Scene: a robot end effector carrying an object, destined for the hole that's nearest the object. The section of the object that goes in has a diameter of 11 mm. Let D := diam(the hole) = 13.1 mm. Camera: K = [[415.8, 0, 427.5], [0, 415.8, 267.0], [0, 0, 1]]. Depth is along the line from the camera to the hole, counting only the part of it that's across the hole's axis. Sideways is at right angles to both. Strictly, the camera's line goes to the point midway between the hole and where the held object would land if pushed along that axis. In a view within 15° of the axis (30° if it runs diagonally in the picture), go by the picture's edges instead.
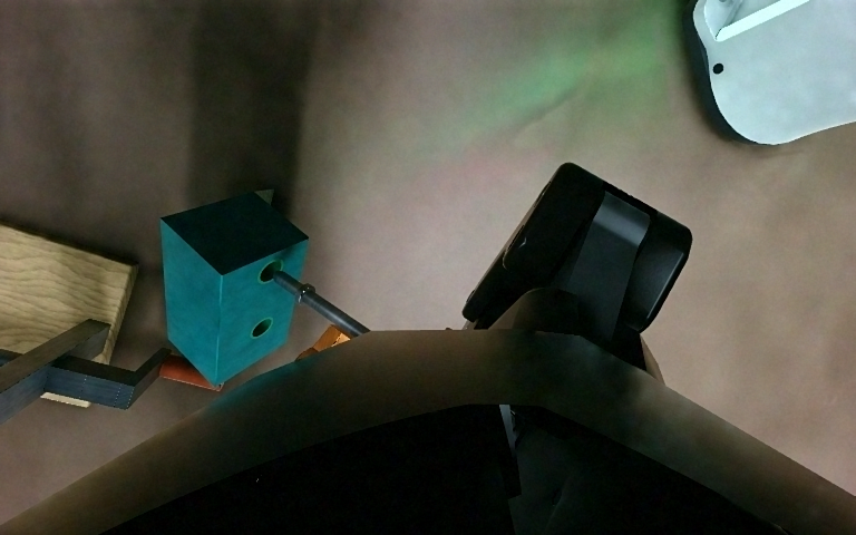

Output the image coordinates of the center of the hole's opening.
(270, 271)
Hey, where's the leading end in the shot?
(276, 274)
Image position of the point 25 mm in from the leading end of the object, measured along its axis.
(312, 299)
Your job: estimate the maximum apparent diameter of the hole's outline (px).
26 px
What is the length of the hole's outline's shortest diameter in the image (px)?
13 px
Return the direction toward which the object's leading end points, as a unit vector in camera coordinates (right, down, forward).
[-0.82, -0.48, 0.33]
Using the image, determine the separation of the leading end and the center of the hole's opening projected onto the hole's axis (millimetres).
5.6 mm
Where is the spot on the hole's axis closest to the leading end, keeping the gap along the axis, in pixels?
(278, 278)
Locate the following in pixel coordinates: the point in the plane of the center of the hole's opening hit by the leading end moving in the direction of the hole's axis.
(269, 268)
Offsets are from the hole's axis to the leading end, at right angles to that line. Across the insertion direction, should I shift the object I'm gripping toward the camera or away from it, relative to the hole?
I should shift it away from the camera.
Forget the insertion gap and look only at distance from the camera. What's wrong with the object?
Too close to the camera.
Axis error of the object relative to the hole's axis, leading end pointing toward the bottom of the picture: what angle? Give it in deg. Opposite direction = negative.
5.8
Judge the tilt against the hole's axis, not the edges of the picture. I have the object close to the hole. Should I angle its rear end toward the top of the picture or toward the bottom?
Bottom
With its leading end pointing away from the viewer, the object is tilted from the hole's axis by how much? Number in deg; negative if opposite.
5.8
